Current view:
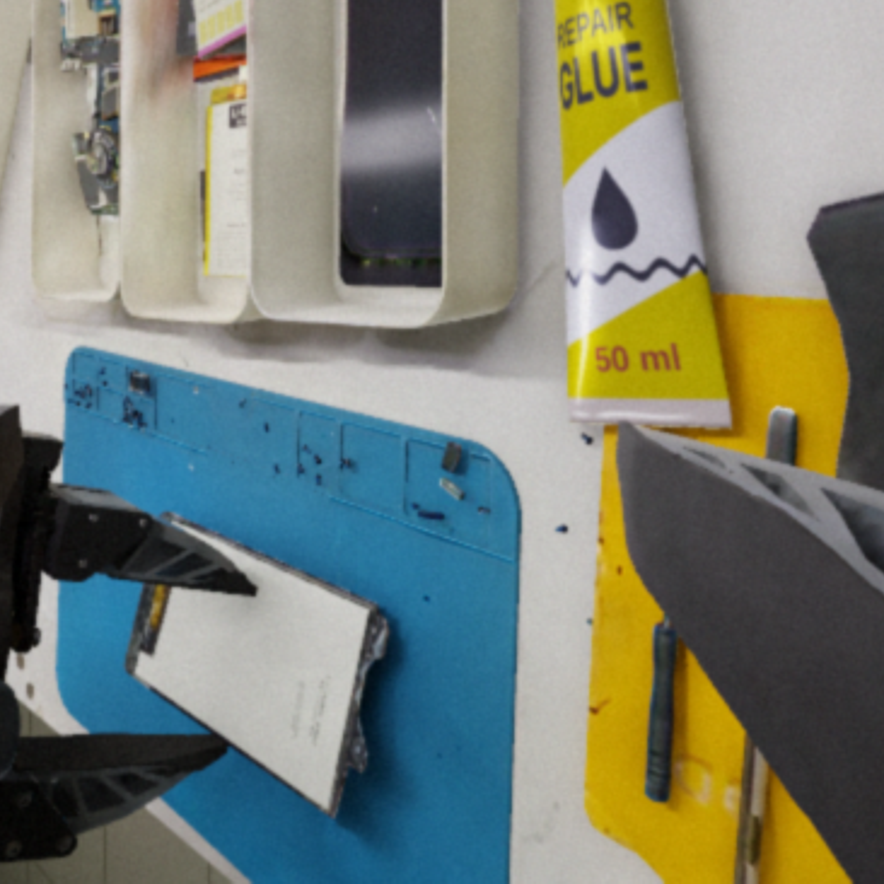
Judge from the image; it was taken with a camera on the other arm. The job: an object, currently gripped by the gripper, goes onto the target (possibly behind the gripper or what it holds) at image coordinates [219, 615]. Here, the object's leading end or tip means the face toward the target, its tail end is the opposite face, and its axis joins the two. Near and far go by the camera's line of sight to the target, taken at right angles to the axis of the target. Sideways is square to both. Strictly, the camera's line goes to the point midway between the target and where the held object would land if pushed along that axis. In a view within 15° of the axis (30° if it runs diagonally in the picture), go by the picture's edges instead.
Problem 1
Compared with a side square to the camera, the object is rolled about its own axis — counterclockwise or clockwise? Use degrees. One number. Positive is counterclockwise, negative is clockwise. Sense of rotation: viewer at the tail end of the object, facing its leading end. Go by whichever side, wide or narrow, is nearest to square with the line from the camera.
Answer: -19
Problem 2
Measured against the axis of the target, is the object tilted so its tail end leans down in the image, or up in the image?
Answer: Up
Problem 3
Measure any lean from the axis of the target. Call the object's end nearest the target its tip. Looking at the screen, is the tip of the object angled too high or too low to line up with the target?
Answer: Too low
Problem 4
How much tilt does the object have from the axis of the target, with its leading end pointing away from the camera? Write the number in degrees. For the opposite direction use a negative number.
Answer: 8
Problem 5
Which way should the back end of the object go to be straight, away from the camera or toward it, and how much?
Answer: Away from the camera, 8 degrees.
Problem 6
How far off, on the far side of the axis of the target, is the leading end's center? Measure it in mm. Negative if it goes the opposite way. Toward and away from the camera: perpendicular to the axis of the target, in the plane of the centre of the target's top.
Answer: -28
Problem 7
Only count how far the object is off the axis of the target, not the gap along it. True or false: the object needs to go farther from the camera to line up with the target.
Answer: True
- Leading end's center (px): [230, 637]
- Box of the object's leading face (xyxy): [127, 511, 389, 811]
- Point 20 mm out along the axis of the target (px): [180, 627]
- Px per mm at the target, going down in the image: 2.5
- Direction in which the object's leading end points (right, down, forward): [0.72, 0.26, 0.65]
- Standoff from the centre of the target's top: 16 mm
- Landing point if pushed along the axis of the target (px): [261, 628]
